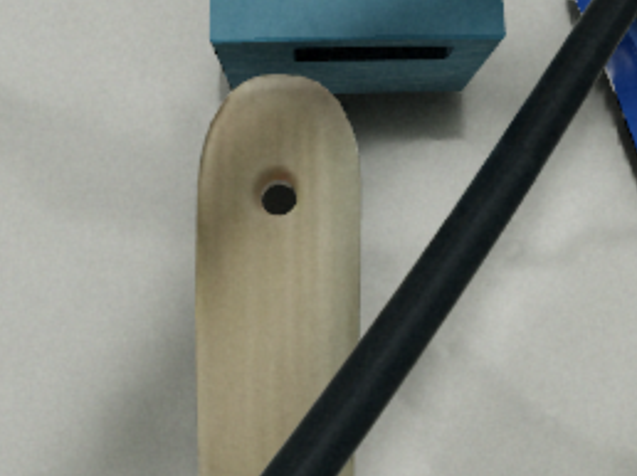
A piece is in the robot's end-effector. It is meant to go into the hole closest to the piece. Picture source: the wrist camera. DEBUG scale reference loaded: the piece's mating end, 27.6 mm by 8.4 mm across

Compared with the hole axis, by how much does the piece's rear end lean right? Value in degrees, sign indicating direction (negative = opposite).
-3
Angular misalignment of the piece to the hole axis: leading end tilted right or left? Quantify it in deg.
right, 3°
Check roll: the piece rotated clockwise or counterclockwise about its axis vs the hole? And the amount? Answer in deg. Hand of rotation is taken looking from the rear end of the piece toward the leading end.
clockwise, 2°
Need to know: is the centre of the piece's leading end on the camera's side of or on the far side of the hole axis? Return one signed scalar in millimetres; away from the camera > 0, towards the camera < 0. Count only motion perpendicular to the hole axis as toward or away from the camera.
-5
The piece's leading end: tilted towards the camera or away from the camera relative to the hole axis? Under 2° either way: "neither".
neither
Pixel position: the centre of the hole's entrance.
(372, 53)
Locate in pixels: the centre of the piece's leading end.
(283, 77)
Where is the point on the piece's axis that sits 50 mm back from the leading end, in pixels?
(273, 369)
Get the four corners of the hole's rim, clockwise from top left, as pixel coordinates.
(292, 48), (455, 45), (446, 59), (293, 62)
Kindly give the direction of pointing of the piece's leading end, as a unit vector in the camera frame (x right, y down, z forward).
[0.03, -0.99, 0.14]
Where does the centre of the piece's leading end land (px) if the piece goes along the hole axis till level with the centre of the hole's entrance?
(282, 48)
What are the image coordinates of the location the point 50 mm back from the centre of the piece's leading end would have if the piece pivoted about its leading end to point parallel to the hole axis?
(289, 369)
